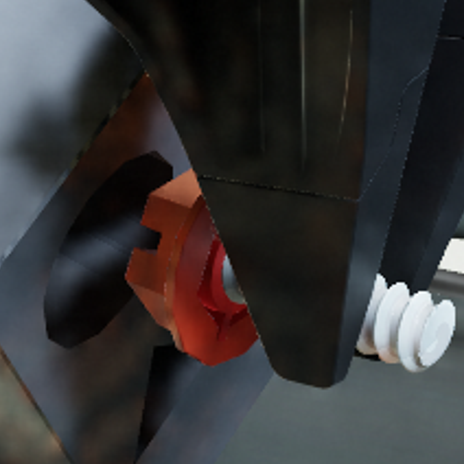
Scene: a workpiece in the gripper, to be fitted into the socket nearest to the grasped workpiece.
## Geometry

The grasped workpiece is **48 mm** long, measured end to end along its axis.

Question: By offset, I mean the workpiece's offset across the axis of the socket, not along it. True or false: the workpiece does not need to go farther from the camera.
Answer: True
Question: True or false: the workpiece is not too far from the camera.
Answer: False
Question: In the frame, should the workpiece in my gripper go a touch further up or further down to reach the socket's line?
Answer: down
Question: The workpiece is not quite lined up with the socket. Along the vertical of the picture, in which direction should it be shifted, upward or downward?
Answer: Downward
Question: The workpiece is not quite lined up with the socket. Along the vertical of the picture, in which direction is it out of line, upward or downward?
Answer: Upward
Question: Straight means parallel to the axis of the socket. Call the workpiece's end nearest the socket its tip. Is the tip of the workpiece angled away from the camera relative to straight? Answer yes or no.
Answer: yes
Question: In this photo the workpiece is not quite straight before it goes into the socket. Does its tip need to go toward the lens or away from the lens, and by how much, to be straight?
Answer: Toward the lens, 13°
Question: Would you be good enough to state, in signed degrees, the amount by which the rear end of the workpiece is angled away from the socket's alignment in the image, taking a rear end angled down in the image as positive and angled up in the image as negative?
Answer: -6°
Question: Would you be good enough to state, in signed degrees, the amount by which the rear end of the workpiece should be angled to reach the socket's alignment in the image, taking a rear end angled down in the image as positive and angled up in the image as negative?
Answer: +6°
